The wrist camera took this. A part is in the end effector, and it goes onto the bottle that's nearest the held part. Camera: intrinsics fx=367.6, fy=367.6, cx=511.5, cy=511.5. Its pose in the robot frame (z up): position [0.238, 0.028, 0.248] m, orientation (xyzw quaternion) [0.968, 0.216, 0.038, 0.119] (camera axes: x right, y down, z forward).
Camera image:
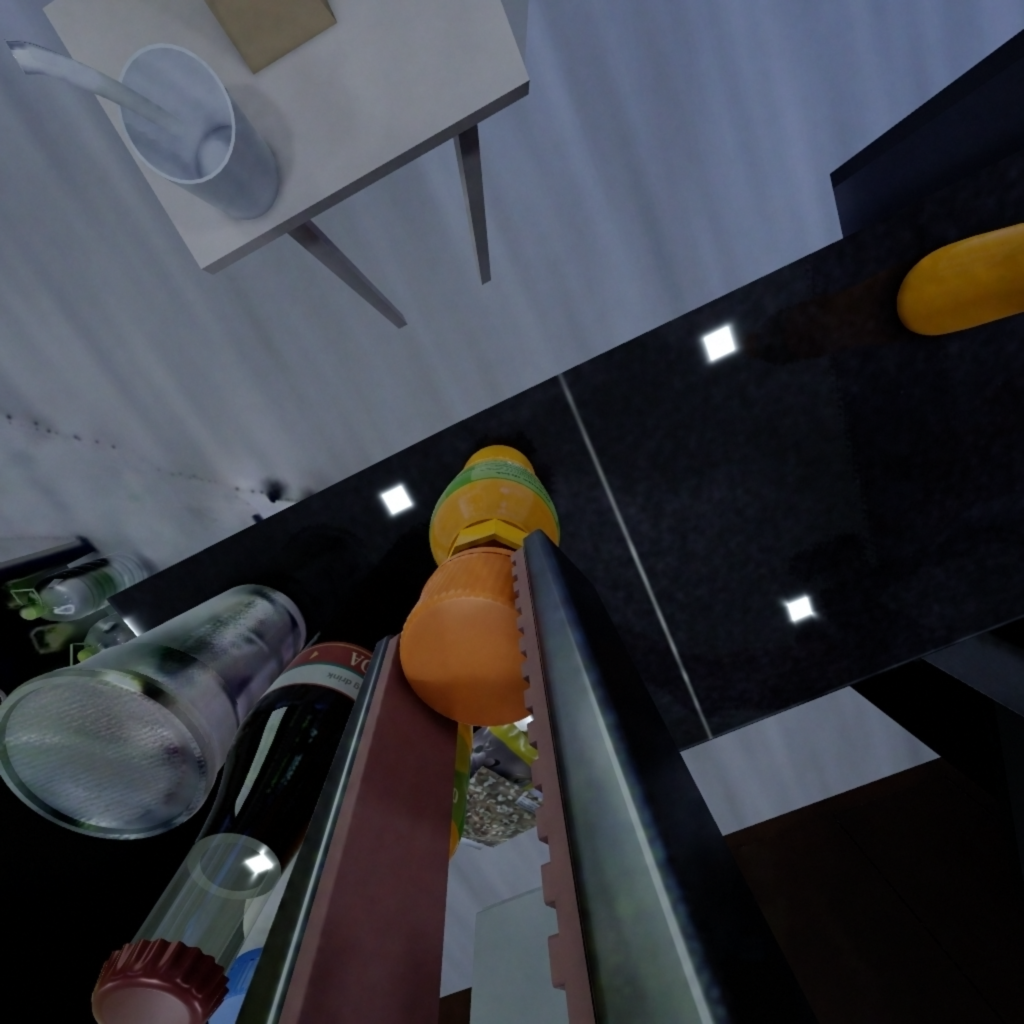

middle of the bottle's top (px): (491, 583)
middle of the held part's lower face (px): (492, 612)
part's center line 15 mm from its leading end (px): (478, 656)
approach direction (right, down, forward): [-0.02, -0.25, 0.97]
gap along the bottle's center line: 11 mm
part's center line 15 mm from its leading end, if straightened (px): (490, 654)
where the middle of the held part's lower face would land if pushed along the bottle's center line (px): (493, 590)

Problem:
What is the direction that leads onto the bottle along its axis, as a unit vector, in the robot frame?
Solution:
[0.00, 0.00, -1.00]

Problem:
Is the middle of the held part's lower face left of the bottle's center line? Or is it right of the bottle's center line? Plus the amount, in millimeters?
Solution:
right, 1 mm

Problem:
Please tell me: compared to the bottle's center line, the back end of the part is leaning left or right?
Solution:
left

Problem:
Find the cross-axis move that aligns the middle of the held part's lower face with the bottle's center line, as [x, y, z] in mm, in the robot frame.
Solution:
[-1.3, 1.4, 0.0]

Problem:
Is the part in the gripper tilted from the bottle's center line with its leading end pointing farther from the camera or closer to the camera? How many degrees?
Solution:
closer, 3°

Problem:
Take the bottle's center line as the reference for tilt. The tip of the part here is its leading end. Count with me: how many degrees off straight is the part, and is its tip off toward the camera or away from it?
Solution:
3 degrees, toward the camera.

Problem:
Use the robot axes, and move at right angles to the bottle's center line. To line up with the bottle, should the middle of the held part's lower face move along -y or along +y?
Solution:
+y

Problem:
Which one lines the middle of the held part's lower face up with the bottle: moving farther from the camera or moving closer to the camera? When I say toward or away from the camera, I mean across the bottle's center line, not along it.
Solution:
closer

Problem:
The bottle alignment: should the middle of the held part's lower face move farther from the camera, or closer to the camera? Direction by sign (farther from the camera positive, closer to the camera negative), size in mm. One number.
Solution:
-2
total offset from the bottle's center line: 2 mm
